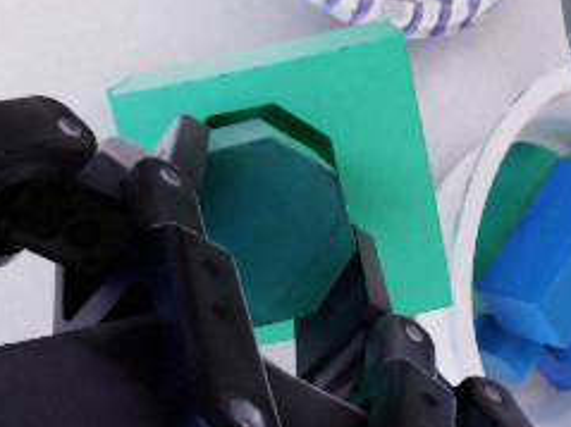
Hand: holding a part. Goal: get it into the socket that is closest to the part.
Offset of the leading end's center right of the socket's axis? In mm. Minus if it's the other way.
-3
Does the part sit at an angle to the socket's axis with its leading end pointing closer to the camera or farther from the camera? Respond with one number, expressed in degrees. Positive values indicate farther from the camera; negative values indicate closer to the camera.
+8
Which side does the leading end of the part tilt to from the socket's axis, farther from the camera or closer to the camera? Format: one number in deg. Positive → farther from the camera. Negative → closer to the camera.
+8
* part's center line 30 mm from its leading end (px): (252, 227)
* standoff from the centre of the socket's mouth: 6 mm
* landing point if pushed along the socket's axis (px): (245, 194)
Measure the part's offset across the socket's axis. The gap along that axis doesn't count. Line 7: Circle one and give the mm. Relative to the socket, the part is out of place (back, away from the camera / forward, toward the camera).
Back, away from the camera, 3 mm
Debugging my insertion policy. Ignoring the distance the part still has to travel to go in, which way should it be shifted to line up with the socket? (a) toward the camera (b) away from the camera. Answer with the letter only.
a
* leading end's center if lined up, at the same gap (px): (256, 193)
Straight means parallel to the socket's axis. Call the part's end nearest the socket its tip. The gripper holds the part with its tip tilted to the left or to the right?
The tip is tilted to the left.
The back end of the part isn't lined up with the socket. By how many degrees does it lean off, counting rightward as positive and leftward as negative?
+6°
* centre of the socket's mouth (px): (257, 185)
